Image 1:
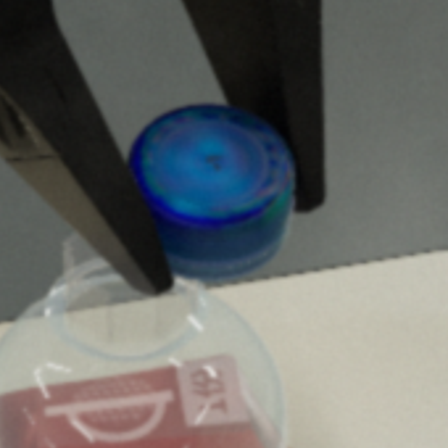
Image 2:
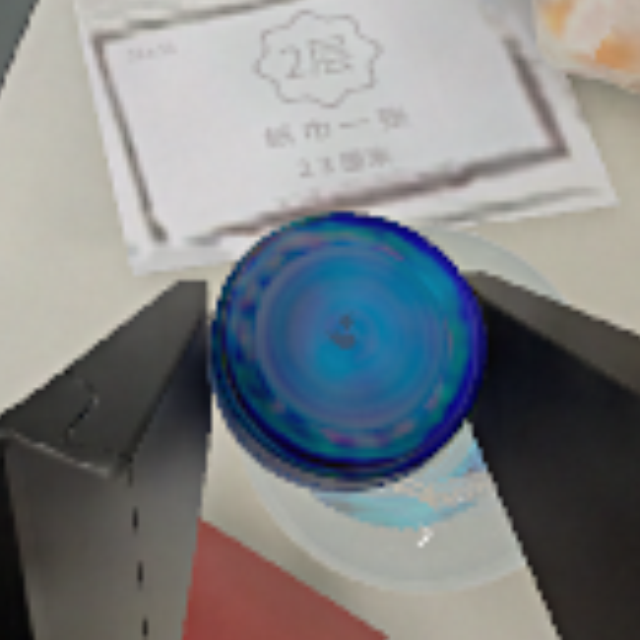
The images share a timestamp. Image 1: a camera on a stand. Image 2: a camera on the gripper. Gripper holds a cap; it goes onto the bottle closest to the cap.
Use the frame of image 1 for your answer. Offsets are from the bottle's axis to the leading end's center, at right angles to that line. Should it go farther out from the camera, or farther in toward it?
Farther in toward the camera, 4 mm.
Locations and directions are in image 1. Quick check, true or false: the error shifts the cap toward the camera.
False
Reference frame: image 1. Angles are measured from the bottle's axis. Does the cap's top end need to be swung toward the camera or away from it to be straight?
The top end needs to be swung away from the camera.
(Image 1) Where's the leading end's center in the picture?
(207, 217)
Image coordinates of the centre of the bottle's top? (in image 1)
(129, 254)
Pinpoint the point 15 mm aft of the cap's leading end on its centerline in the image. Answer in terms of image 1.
(211, 164)
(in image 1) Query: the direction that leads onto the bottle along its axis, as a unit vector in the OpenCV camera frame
[-0.01, 0.70, 0.72]
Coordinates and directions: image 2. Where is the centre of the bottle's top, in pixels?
(445, 405)
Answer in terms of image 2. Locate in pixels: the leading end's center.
(334, 365)
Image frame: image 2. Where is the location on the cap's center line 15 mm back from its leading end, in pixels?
(349, 336)
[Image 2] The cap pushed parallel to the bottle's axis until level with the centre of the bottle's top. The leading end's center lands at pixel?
(333, 365)
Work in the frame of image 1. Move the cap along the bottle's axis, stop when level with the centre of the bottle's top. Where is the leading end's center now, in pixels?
(207, 242)
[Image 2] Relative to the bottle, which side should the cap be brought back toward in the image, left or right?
Right
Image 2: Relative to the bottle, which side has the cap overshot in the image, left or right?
Left
